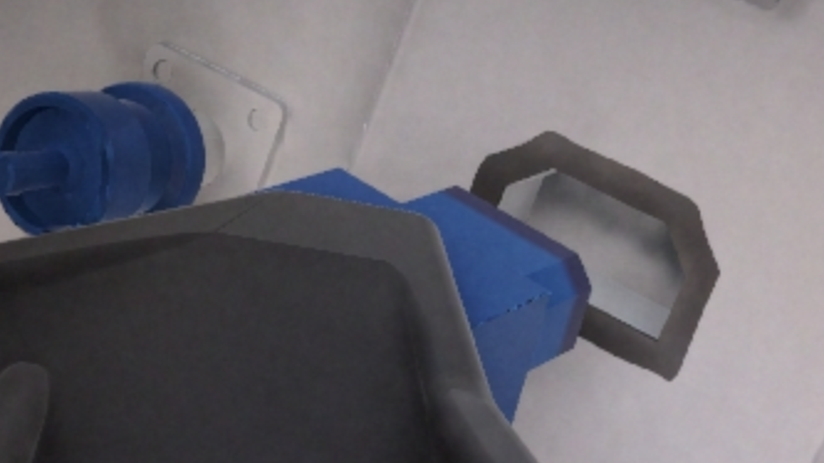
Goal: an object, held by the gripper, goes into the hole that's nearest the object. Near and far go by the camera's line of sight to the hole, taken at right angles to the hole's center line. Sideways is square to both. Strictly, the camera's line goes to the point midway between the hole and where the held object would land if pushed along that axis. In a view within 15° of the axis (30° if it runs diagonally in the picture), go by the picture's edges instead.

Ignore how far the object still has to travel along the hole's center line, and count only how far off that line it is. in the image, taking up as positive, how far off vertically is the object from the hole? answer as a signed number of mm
+2 mm
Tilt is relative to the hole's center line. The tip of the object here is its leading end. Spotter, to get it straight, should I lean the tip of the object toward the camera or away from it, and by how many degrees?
Away from the camera, 18.9°
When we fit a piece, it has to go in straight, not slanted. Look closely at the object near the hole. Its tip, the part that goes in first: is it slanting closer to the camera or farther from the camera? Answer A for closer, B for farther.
A
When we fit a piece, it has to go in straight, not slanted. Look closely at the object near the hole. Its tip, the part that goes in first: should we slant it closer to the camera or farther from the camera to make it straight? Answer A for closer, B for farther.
B
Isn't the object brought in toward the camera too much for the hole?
No
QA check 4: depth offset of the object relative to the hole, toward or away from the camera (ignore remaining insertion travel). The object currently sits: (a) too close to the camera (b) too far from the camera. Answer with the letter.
b
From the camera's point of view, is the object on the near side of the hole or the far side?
The far side.
